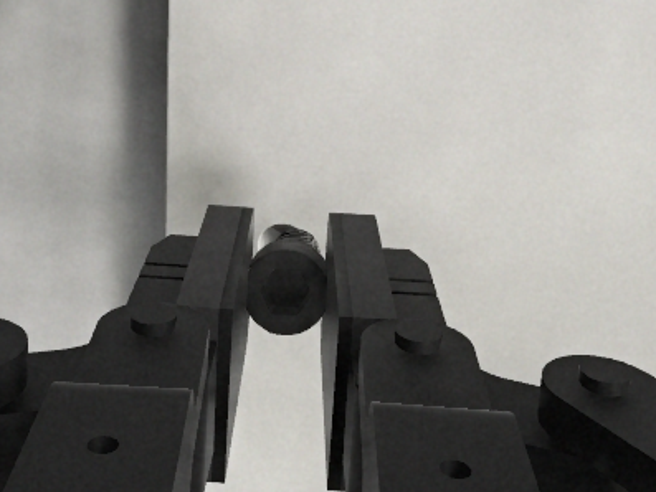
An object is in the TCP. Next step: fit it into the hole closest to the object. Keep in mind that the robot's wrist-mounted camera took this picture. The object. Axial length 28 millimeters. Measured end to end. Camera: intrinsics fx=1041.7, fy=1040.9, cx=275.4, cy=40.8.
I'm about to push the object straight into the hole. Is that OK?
Not yet. Tilt the object's tail end 16° away from the camera, pivoting on its leading end. Shift the object 2.4 mm left and 6.3 mm away from the camera. Then slide it straight in.
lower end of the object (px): (296,251)
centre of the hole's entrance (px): (282,247)
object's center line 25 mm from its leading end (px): (286,287)
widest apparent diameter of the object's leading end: 48 px
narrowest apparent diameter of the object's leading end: 46 px
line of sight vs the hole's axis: 28°
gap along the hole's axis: 12.6 mm
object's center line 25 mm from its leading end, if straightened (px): (282,334)
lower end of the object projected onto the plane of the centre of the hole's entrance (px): (301,218)
